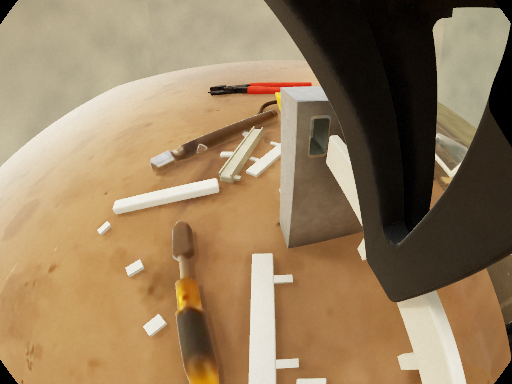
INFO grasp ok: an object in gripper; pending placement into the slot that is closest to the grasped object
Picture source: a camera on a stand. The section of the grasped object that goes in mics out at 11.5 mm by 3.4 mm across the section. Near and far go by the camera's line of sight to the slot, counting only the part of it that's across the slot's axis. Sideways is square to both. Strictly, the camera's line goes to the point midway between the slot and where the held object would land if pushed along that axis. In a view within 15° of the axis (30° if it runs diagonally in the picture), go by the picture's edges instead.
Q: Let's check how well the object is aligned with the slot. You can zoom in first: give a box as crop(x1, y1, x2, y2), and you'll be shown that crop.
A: crop(270, 80, 370, 180)
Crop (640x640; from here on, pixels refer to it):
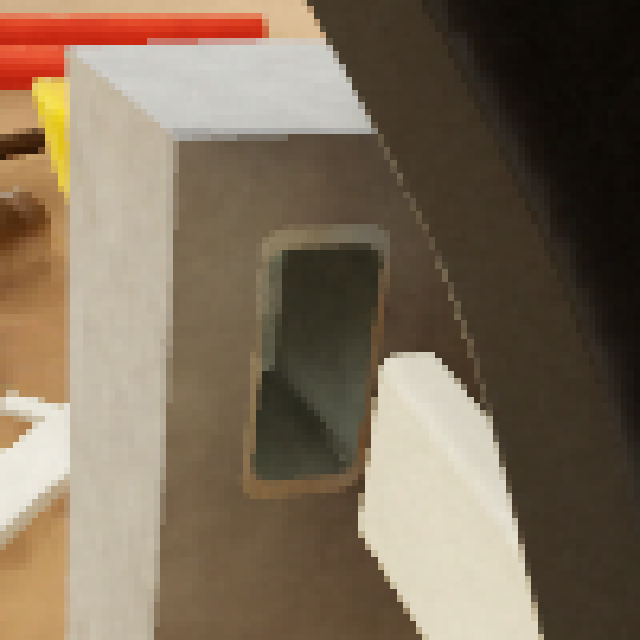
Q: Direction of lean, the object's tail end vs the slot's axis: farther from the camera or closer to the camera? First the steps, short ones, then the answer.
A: Leading end at (393, 441)
10 mm back along its center line: (476, 559)
If it were straight, that would be at (481, 544)
The difference has a component of 8.1 px farther from the camera
At about 14.55 px/mm, that's 8.1 / 14.55 = 0.6 mm
Its tail end leans asin(0.6 / 10) = 3° that way, so its leading end points closer to the camera
So: farther
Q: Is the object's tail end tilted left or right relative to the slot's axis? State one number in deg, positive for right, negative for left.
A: -4
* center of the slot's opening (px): (315, 366)
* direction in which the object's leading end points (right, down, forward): [-0.15, -0.70, 0.69]
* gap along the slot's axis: 9.6 mm
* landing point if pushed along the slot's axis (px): (322, 362)
